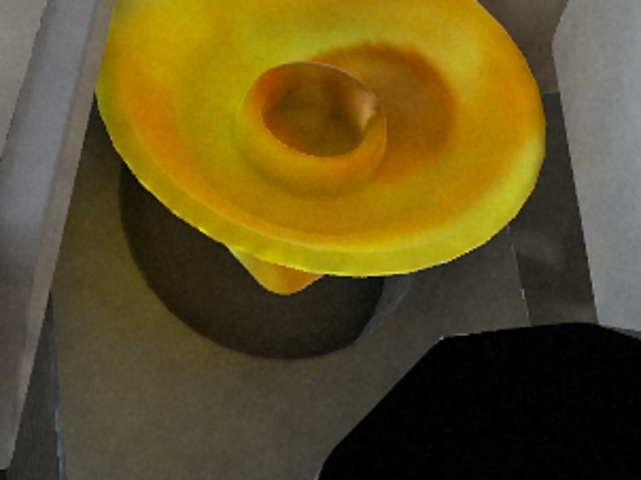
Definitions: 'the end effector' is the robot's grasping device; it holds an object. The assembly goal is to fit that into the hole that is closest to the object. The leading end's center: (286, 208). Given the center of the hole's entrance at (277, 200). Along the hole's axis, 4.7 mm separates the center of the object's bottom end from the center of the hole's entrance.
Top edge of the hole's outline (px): (280, 56)
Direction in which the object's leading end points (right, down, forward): [-0.22, 0.71, 0.67]
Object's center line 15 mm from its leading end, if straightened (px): (340, 146)
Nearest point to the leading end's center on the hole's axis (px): (291, 182)
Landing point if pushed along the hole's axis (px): (271, 225)
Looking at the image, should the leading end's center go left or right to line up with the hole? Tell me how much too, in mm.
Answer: Right, 0.5 mm
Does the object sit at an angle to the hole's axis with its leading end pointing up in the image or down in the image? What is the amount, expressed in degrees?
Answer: Down, 18°
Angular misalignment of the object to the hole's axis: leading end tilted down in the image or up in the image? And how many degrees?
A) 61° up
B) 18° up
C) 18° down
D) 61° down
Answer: C
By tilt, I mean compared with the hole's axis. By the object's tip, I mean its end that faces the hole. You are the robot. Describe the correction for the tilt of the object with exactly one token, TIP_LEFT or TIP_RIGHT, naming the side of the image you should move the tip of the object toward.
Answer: TIP_LEFT
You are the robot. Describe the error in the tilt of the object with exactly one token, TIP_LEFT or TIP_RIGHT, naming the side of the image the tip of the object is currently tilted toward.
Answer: TIP_RIGHT
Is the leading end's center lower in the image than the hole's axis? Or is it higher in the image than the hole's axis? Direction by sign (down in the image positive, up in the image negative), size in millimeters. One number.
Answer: 2.5
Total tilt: 19°
